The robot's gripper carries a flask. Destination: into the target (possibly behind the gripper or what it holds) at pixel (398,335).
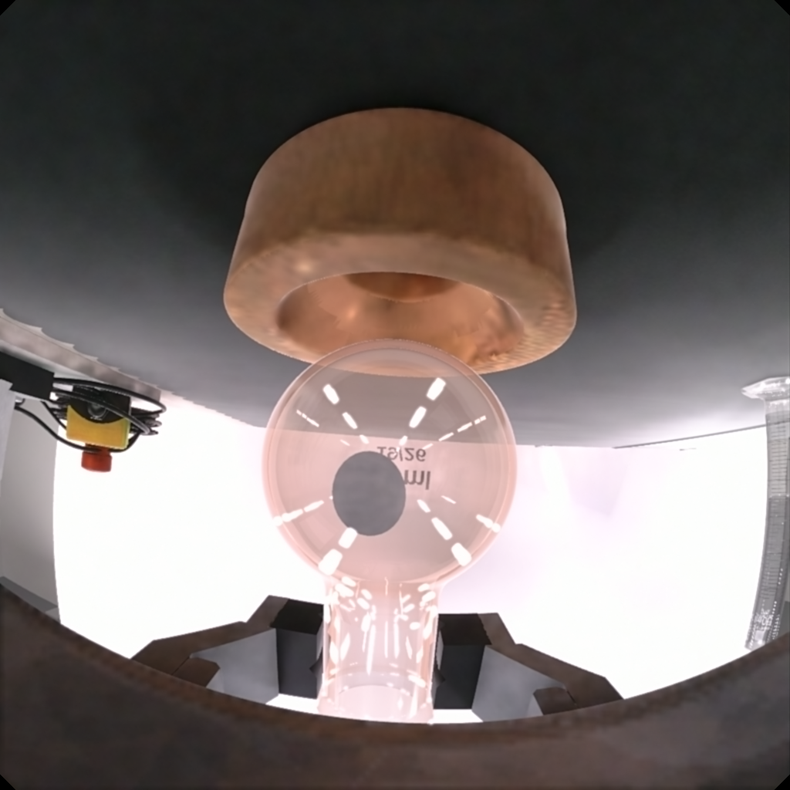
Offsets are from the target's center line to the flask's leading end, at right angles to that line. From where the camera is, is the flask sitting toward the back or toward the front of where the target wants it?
front

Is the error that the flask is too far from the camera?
No

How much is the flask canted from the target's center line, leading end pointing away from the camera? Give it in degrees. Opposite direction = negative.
-1.8

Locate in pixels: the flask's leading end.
(396, 345)

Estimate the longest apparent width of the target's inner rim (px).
250 px

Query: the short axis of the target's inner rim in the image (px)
93 px

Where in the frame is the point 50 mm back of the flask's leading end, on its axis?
(382, 585)

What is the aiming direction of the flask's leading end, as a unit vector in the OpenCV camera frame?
[0.05, -0.99, 0.16]

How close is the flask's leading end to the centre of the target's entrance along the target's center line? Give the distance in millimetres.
4.5 mm

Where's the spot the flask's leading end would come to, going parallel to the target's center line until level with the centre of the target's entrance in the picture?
(397, 325)

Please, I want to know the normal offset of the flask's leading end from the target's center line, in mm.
6.3 mm
